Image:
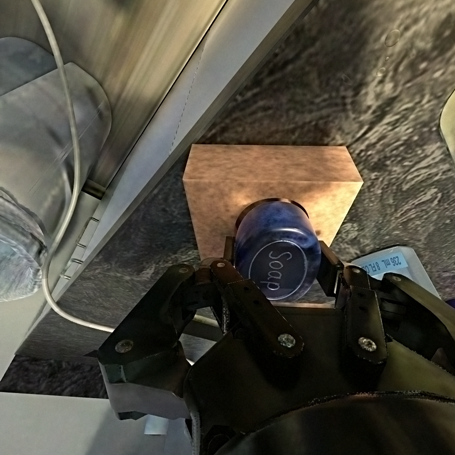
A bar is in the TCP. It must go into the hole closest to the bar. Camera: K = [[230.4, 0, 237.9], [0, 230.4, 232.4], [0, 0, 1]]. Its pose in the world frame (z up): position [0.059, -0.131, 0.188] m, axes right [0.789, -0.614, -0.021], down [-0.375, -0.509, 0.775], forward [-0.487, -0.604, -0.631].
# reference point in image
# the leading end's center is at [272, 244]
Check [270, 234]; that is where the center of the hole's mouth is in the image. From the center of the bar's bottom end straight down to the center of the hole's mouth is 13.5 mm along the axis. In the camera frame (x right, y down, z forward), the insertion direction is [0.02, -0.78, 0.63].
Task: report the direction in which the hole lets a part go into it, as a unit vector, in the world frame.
[0.00, 0.00, -1.00]
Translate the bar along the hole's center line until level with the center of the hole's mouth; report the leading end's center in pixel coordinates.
[270, 229]
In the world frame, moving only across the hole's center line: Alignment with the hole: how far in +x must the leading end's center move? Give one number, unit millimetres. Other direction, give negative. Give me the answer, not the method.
-3
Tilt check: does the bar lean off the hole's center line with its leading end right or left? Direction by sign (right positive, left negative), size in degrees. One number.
-3
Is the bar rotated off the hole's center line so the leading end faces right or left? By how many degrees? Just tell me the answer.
Left, 3 degrees
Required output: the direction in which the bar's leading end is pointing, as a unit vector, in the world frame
[-0.16, -0.18, -0.97]
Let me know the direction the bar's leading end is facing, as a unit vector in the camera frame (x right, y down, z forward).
[0.00, -0.60, 0.80]
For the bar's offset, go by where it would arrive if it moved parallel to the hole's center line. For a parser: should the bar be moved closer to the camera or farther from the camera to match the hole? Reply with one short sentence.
It should be moved farther from the camera.
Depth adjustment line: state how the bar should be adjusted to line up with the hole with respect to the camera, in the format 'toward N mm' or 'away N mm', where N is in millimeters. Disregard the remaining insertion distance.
away 5 mm
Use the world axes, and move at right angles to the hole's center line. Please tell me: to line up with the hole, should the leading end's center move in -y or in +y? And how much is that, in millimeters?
-y, 4 mm
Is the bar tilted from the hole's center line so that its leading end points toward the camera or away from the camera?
Away
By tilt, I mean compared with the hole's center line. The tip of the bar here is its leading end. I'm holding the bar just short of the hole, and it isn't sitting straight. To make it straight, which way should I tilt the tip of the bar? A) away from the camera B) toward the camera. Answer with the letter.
B
